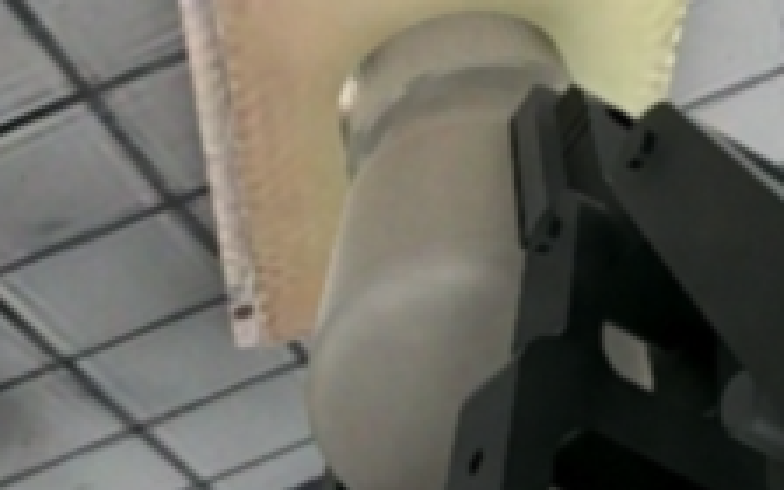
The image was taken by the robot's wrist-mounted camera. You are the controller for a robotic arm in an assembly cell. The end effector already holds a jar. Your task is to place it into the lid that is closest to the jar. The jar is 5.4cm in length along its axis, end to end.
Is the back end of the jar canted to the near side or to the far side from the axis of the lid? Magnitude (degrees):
near side, 24°
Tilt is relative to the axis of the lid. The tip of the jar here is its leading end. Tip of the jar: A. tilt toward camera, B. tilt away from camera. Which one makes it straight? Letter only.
A
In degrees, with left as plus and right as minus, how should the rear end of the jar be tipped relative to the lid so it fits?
-11°
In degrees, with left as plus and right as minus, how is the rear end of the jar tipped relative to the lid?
+11°
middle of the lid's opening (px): (469, 145)
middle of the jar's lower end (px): (481, 191)
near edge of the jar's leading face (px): (457, 89)
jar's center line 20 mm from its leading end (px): (480, 258)
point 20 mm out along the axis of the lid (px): (498, 232)
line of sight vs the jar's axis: 32°
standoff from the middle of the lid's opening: 10.8 mm
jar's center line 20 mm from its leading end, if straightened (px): (513, 286)
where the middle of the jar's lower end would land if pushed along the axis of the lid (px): (466, 146)
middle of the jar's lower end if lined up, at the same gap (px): (484, 191)
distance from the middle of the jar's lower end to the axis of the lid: 0.4 mm
